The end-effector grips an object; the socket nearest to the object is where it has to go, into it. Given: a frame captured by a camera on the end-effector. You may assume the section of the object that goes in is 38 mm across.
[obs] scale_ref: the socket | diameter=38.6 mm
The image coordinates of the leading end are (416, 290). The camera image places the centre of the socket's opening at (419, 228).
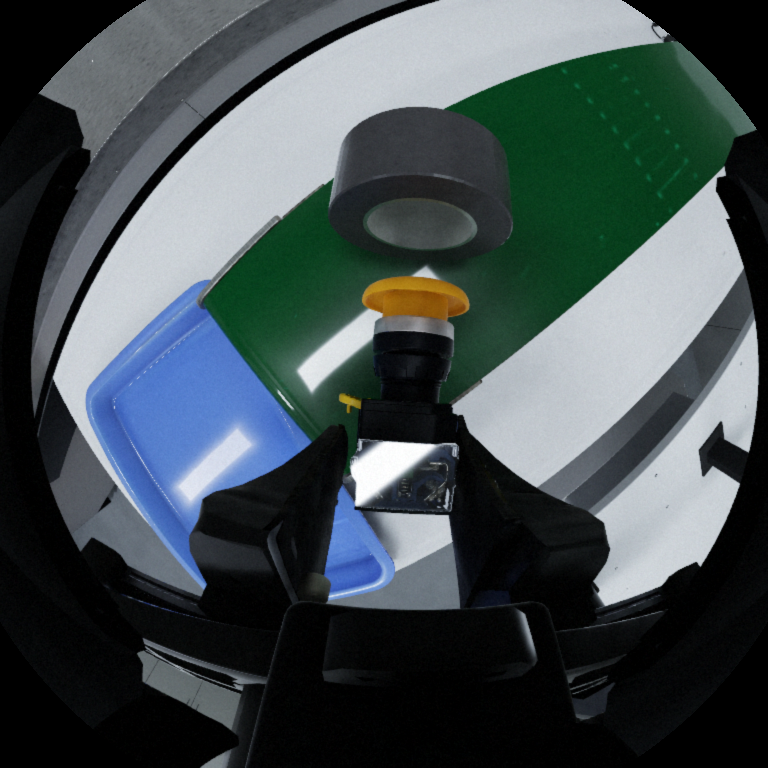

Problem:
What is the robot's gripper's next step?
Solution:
Tilt the object's back end 2.8° further from the camera, pivoting on its leading end. Shift the object 3.6 mm nearer to the camera. Then slide it straight in.

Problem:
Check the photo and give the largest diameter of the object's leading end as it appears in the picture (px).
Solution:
98

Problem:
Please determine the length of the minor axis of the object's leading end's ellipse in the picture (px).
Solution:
32

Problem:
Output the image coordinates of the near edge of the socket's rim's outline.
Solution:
(421, 200)

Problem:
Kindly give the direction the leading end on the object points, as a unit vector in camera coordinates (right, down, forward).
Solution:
[0.07, -1.00, 0.03]

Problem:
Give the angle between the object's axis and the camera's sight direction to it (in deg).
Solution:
71.0

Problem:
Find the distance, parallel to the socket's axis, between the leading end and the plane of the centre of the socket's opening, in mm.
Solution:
23.8 mm

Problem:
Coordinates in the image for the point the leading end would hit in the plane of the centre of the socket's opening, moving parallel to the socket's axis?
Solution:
(419, 232)

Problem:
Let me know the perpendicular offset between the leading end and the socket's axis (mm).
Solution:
3.6
